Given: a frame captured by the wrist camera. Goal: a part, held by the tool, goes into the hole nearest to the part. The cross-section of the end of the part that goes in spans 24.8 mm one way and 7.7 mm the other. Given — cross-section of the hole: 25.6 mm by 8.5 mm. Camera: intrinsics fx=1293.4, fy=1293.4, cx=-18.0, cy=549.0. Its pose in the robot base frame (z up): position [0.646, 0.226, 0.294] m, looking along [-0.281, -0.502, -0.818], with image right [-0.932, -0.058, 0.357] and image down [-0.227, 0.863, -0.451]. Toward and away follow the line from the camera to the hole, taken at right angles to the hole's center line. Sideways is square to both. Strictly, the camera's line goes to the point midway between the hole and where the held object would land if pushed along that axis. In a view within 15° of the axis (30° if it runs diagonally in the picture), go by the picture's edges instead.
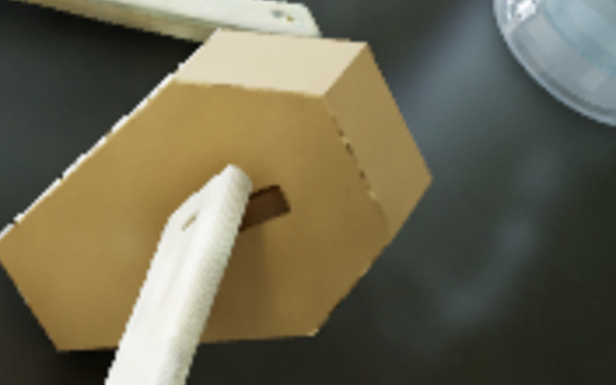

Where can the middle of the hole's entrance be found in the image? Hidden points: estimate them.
[244, 213]

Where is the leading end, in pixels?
[211, 196]

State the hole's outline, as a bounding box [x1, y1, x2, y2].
[198, 182, 293, 242]

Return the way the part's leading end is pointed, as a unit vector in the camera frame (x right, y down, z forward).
[0.32, -0.67, 0.67]

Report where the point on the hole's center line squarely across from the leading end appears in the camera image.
[238, 220]

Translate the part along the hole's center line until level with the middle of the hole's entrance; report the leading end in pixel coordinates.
[217, 190]

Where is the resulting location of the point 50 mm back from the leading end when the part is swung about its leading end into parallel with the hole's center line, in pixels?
[124, 298]

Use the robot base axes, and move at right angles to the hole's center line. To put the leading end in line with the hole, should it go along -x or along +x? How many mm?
-x, 8.0 mm

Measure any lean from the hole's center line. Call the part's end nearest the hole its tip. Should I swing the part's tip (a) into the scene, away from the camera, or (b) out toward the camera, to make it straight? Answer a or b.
b

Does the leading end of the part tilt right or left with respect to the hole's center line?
Left

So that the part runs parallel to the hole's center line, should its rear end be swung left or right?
Left

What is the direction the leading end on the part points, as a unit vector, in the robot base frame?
[-0.33, -0.93, -0.13]

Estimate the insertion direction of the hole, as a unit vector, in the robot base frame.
[-0.50, -0.87, 0.00]

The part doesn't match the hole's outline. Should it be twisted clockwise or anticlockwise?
clockwise

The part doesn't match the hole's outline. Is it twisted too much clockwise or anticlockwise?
anticlockwise

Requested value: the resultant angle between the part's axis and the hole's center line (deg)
13 deg
